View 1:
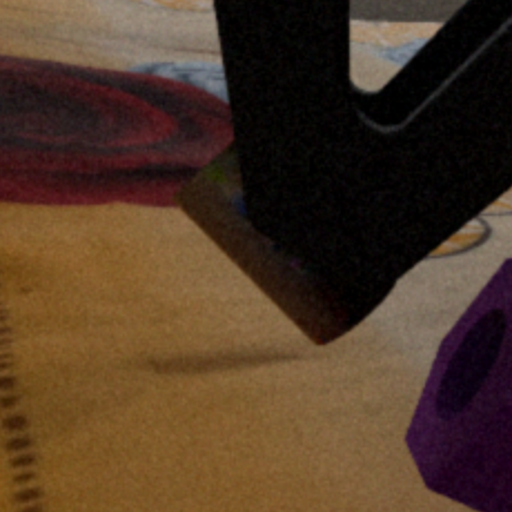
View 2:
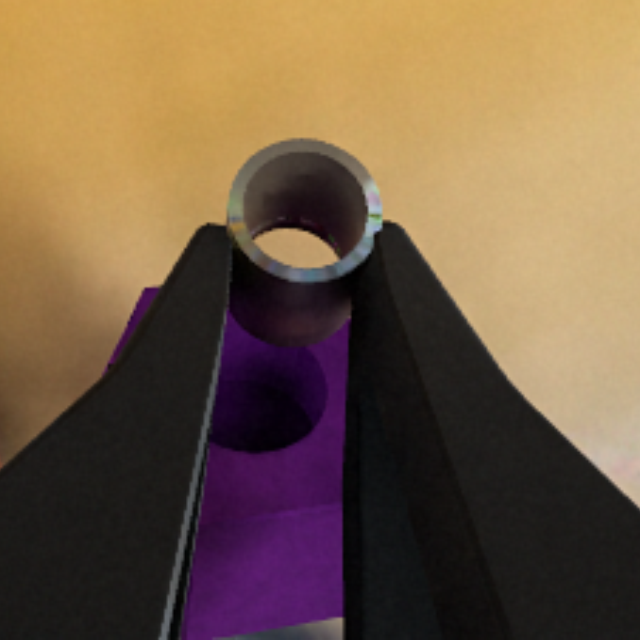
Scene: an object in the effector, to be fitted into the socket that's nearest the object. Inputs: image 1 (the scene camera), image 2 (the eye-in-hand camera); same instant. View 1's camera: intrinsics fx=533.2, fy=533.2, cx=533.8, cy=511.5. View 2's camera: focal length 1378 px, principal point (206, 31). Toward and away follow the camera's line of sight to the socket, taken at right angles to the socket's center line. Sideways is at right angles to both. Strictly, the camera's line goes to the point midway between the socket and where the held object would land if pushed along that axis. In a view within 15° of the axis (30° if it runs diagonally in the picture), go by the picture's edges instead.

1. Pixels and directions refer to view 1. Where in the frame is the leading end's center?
(355, 306)

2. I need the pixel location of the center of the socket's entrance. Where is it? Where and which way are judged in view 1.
(468, 364)

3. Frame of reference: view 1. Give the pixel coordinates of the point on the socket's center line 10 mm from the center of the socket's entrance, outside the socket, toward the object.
(405, 326)

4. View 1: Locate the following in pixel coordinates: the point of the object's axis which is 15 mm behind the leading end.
(260, 198)

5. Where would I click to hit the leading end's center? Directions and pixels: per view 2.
(289, 280)

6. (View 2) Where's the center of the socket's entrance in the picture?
(250, 385)

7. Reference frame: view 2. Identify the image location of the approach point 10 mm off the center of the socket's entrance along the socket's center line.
(257, 329)

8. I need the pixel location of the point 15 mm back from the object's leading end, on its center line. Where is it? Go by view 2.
(300, 228)

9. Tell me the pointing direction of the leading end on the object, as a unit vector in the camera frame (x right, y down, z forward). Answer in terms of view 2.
[-0.02, 0.50, 0.87]

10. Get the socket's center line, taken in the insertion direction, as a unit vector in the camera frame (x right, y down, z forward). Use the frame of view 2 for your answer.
[-0.06, 0.77, 0.63]

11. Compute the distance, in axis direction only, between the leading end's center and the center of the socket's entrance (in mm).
16 mm

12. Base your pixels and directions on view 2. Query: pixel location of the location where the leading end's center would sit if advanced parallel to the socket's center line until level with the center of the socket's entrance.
(276, 372)

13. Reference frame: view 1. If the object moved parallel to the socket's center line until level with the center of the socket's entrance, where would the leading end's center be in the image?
(458, 367)

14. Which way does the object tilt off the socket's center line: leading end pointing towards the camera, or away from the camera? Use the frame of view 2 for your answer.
away

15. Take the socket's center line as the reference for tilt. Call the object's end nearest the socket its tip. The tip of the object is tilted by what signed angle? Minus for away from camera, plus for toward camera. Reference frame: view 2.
-21°

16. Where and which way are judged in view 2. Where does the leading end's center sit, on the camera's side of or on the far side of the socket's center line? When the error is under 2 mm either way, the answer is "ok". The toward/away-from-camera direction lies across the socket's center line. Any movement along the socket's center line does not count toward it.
far side

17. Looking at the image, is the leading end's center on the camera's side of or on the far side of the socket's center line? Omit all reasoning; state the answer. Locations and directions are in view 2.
far side

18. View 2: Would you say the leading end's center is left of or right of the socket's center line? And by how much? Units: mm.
right, 3 mm

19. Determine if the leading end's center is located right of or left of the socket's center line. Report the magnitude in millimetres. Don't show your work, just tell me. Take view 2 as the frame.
right, 3 mm
